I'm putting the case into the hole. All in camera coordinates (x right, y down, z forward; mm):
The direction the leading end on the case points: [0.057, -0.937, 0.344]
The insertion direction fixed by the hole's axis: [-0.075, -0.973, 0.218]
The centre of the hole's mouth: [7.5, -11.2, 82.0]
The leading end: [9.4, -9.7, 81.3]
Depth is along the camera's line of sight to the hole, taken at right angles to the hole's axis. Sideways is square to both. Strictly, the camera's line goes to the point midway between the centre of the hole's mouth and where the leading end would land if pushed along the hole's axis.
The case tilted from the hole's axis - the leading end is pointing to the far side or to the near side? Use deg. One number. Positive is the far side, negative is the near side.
9
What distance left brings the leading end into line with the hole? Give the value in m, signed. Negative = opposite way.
0.0018
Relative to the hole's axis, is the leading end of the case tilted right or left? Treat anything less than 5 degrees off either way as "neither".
right
